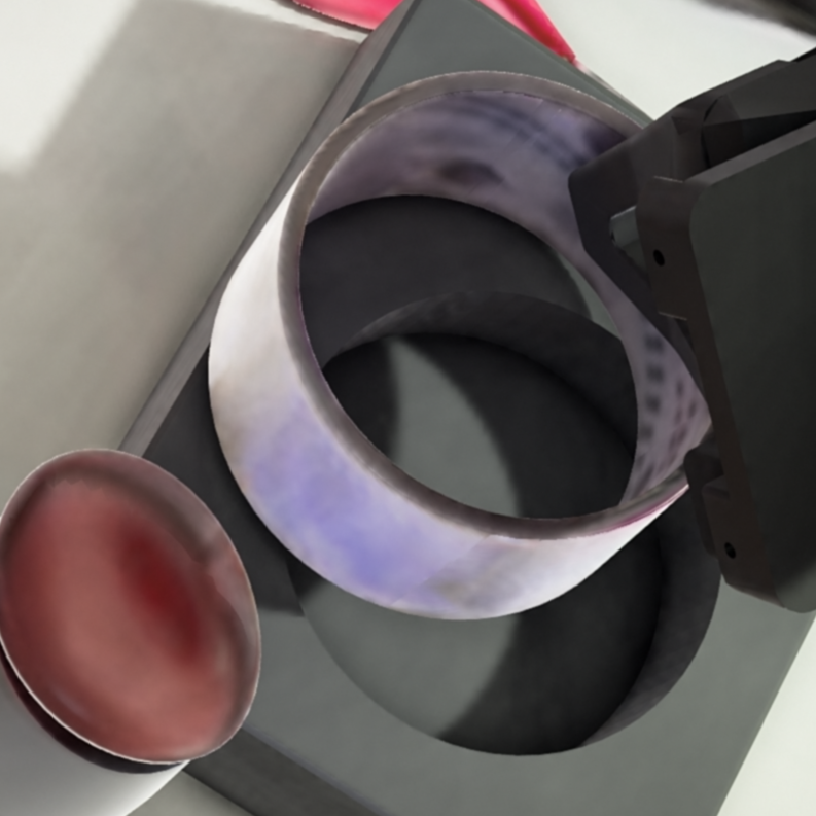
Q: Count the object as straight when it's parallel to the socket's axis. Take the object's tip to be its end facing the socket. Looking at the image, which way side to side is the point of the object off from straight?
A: Right
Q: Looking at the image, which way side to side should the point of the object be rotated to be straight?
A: Left
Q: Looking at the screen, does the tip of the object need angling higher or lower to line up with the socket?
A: Higher
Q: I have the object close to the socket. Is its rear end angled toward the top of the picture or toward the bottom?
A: Top
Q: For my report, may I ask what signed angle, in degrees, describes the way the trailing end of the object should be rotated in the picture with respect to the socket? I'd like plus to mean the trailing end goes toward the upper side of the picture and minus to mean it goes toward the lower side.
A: -5°
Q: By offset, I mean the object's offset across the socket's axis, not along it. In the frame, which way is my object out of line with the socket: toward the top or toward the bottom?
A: top
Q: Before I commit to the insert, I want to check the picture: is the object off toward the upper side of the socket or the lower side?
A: It's off toward the upper side in the picture.
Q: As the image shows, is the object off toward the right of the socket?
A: No
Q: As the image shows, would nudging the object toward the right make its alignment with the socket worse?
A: No
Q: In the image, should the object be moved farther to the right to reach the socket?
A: Yes
